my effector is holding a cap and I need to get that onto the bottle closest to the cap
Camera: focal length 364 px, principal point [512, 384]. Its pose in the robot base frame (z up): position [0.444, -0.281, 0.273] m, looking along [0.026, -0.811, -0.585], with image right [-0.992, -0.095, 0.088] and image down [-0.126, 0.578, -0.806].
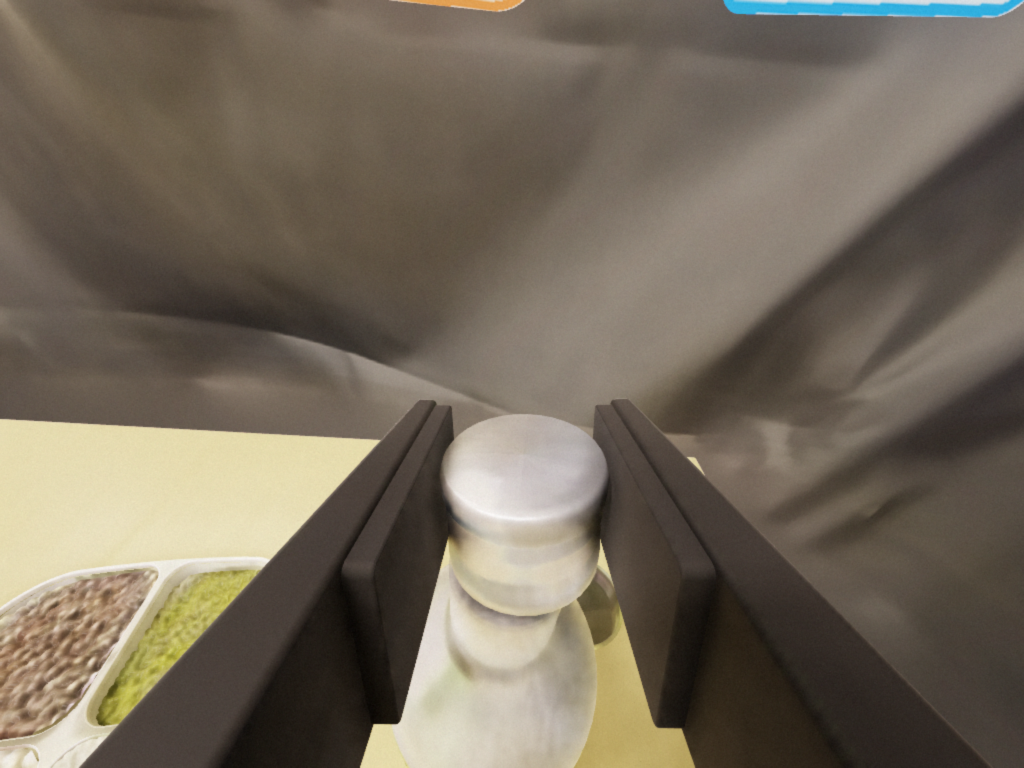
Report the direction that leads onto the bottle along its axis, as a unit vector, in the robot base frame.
[0.00, 0.00, -1.00]

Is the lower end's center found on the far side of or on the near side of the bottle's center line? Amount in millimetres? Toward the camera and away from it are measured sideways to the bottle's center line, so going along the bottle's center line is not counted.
2.5 mm to the near side

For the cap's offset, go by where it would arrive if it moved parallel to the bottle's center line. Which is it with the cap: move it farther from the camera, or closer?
Move it farther from the camera, 2.5 mm.

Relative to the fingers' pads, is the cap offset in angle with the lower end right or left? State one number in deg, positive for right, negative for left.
0

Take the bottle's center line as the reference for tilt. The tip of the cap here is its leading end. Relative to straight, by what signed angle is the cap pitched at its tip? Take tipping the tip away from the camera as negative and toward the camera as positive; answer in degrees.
+9°

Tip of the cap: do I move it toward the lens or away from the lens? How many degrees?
Away from the lens, 9°

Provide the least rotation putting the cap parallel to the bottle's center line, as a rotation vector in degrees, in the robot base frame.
[-9, -7, 0]

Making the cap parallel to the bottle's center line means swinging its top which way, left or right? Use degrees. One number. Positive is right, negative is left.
7

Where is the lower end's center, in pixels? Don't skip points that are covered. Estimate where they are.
[523, 545]

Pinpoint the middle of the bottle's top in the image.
[510, 560]

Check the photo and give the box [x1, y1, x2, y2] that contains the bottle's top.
[448, 507, 570, 629]

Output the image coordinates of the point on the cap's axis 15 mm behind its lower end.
[523, 487]

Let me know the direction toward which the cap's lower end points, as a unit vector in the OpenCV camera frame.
[0.01, 0.90, 0.44]

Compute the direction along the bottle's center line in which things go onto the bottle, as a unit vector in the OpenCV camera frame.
[-0.09, 0.81, 0.58]

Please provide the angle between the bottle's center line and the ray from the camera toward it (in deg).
29

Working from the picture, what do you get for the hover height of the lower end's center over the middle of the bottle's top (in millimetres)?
11.0

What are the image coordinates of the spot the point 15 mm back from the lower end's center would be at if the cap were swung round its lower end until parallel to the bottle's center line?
[532, 498]

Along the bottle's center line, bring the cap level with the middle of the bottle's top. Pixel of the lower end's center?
[518, 573]
